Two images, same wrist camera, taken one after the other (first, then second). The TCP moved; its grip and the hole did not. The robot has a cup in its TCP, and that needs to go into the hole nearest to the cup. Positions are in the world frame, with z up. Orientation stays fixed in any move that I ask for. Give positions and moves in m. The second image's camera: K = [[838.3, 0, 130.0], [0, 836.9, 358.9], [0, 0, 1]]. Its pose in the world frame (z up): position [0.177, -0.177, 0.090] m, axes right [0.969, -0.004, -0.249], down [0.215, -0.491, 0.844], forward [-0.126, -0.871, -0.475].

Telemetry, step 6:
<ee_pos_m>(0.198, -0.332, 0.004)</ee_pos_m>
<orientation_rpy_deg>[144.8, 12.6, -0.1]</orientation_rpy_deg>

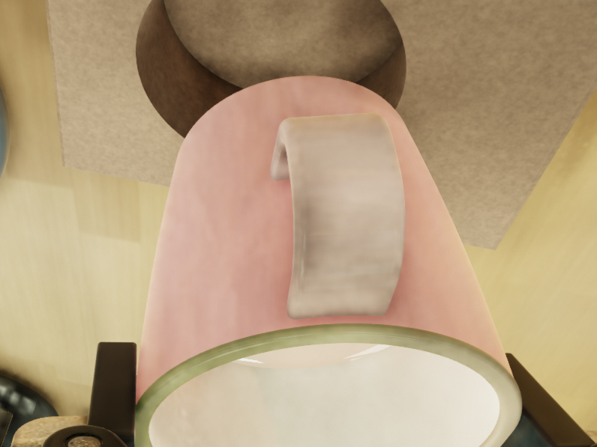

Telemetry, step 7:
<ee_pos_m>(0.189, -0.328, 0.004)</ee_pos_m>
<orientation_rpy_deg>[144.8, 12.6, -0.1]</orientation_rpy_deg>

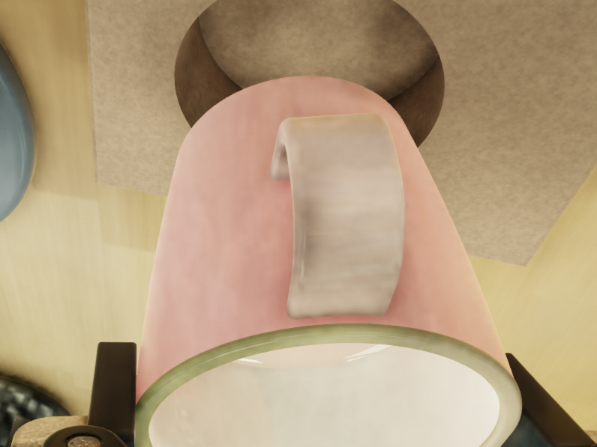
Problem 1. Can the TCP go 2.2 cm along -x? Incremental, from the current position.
(-0.022, 0.000, 0.000)
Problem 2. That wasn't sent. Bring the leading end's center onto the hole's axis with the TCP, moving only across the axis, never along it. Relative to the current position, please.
(0.000, 0.001, 0.000)
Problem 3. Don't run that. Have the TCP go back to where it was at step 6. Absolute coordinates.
(0.198, -0.332, 0.004)
